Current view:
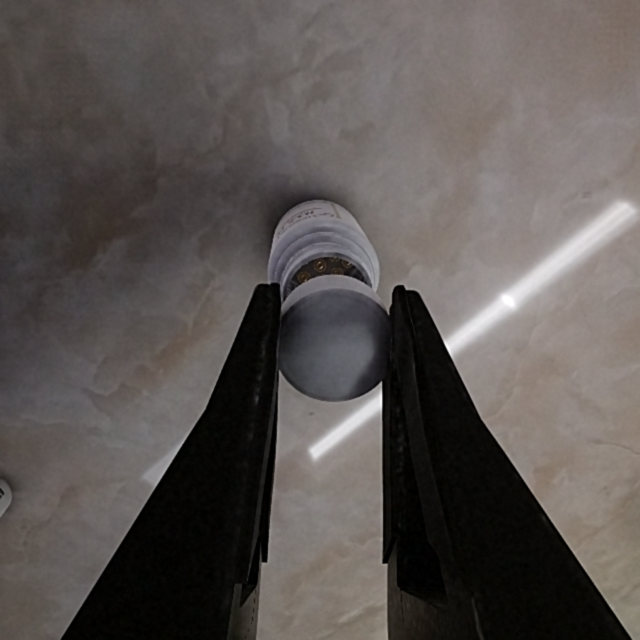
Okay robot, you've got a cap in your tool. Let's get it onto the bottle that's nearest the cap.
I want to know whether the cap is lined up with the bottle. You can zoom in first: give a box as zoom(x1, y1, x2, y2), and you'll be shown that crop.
zoom(190, 220, 430, 460)
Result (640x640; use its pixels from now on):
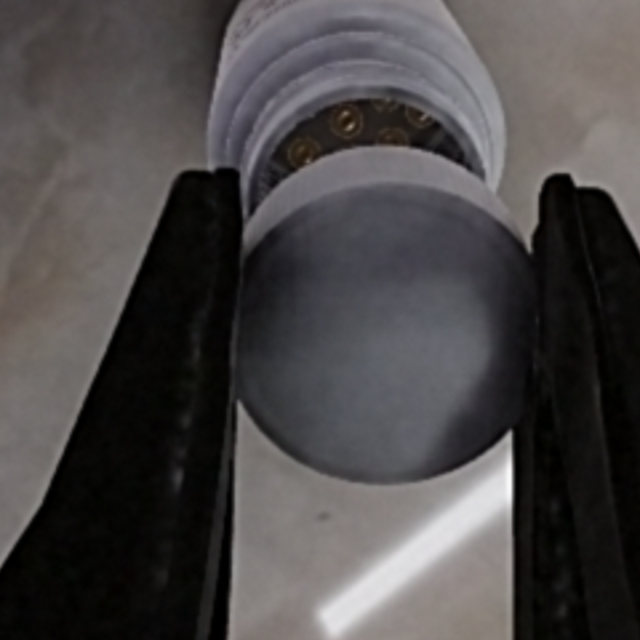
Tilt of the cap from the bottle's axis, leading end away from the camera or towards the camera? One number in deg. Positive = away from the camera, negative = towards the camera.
5
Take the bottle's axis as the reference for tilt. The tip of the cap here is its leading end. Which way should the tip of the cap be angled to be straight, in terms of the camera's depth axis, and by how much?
Toward the camera, 5°
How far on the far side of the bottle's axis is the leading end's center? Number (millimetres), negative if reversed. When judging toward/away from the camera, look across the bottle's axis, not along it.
6
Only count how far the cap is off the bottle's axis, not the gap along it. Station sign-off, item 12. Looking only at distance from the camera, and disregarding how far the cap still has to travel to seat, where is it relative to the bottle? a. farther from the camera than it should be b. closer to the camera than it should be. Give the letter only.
a
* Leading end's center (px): (381, 290)
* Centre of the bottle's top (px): (367, 205)
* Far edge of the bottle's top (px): (388, 313)
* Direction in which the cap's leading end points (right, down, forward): [-0.02, -0.33, 0.94]
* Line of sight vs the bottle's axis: 21 degrees
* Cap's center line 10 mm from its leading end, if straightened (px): (390, 338)
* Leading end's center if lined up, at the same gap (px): (373, 233)
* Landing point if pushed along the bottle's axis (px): (375, 259)
